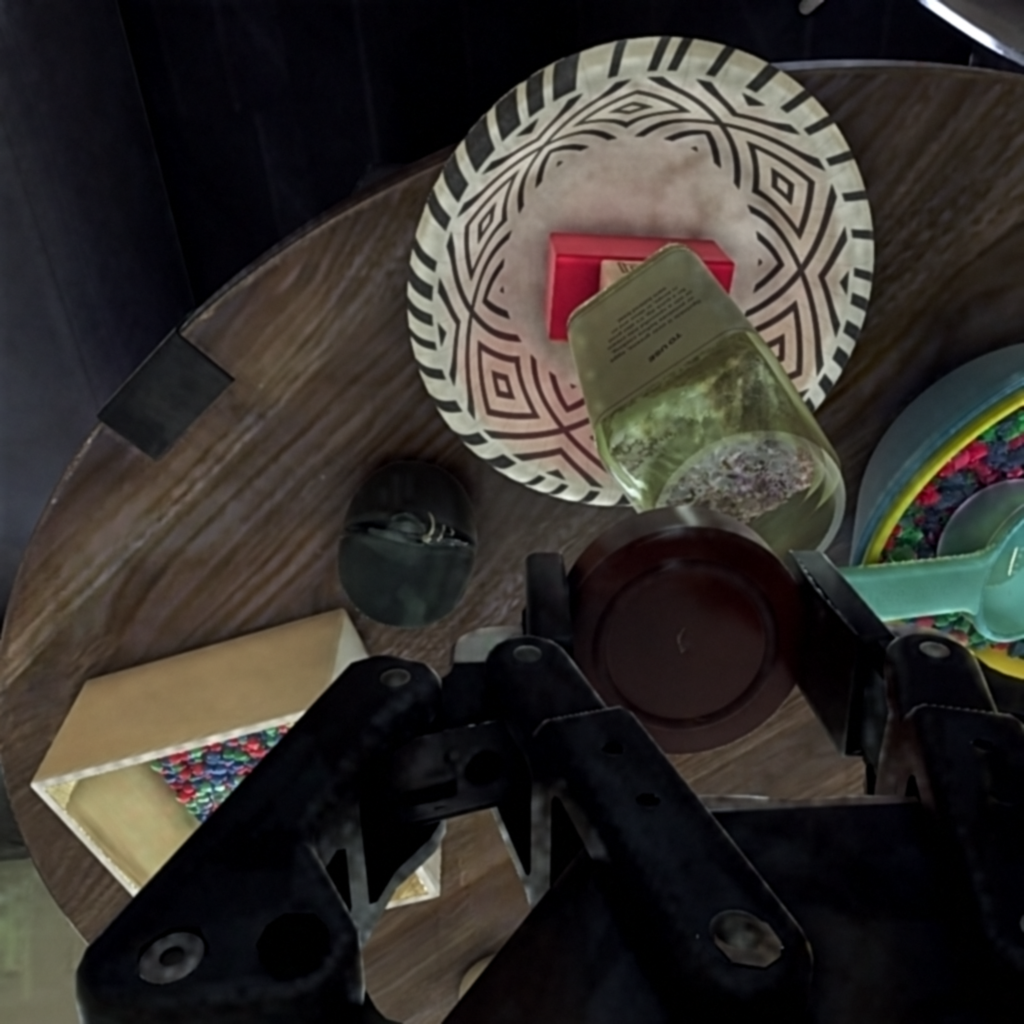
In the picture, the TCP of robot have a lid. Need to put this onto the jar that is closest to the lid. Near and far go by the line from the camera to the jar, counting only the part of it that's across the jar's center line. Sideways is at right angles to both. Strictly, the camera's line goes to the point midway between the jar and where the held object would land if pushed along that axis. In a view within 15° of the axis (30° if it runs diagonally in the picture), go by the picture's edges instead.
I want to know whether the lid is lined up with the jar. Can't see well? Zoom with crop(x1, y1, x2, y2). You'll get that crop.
crop(330, 240, 950, 860)
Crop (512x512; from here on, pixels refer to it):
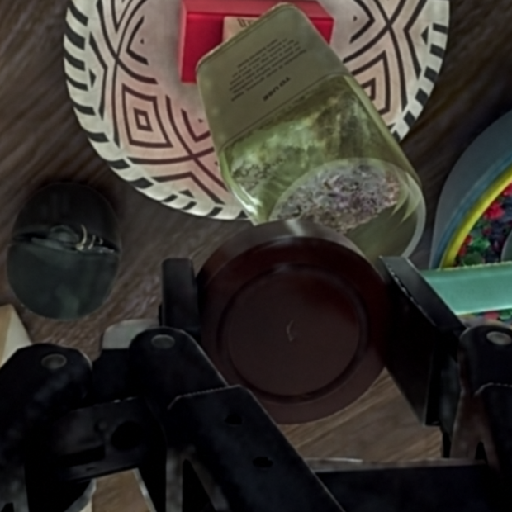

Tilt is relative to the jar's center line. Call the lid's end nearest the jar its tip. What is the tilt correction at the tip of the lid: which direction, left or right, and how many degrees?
Right, 4°

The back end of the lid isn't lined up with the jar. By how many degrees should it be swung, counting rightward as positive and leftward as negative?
-4°

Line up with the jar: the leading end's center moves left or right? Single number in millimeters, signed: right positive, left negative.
+20.8

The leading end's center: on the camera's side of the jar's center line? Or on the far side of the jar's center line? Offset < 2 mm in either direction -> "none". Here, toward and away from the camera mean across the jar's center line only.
Far side

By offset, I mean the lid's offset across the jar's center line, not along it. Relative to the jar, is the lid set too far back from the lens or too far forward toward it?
Too far back from the lens, 4.3 mm.

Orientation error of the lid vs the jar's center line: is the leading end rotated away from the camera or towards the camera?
Away

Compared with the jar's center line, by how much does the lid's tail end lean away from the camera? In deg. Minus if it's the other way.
-13

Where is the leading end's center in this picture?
(282, 311)

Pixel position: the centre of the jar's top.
(345, 228)

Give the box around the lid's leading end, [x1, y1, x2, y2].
[187, 219, 378, 396]

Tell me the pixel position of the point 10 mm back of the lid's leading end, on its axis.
(291, 331)

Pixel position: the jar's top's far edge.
(366, 286)

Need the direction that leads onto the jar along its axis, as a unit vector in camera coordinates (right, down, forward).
[-0.04, -0.53, 0.85]

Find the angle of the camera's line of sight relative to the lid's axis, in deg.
28 deg

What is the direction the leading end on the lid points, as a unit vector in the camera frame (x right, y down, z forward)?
[-0.01, -0.32, 0.95]

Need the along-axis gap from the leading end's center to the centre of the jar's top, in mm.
15.8 mm

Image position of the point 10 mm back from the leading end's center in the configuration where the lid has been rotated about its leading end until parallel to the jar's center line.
(291, 340)

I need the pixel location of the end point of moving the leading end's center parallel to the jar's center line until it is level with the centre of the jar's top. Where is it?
(270, 271)

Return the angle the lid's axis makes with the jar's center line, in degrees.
13 deg
